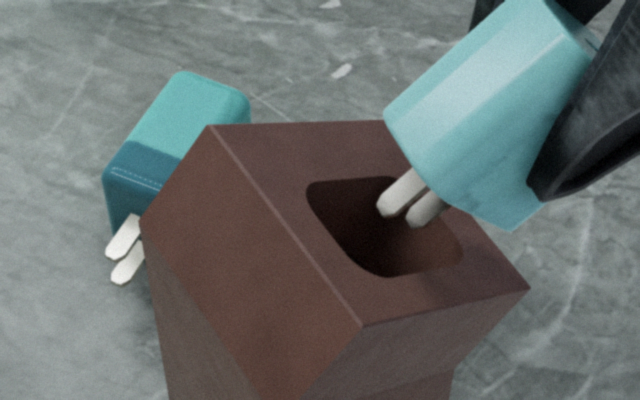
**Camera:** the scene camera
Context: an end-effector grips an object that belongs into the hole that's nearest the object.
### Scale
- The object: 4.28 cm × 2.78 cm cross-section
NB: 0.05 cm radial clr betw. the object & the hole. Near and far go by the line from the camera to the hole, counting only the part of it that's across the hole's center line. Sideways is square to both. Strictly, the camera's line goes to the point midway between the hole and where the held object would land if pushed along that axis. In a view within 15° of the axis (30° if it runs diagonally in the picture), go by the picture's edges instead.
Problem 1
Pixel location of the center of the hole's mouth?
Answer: (387, 224)

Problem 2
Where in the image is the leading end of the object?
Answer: (395, 218)

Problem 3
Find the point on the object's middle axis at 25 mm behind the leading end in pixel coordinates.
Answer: (478, 147)

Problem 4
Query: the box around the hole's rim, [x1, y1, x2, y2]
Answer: [306, 175, 463, 277]

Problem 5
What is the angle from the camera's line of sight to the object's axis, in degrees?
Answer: 73.7

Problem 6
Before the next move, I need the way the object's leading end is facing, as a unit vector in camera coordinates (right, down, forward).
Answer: [-0.71, 0.63, 0.31]

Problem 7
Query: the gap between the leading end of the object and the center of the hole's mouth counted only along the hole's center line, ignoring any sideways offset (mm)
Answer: 4.1

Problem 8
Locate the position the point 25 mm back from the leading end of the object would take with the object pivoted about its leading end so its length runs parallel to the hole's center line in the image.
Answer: (461, 140)

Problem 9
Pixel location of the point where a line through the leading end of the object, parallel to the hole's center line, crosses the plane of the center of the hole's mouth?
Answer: (384, 230)

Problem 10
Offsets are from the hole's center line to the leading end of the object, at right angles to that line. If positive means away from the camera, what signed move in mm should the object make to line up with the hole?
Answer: +3.3 mm

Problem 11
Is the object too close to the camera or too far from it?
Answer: Too close

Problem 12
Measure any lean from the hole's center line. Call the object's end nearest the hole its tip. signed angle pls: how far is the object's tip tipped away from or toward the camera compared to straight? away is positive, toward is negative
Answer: -11.1°

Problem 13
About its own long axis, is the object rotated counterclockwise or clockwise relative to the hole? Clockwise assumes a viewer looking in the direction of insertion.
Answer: clockwise

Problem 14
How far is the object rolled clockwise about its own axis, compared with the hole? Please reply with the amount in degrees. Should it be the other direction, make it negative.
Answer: 10.7

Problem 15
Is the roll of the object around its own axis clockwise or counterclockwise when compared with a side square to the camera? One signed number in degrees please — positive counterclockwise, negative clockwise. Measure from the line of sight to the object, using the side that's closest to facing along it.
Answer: -30.2

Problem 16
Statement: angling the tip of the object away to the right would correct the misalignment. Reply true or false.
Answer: true

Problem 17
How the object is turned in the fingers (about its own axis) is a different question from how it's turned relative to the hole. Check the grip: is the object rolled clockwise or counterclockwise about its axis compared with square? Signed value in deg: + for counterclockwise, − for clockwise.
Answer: -1.8
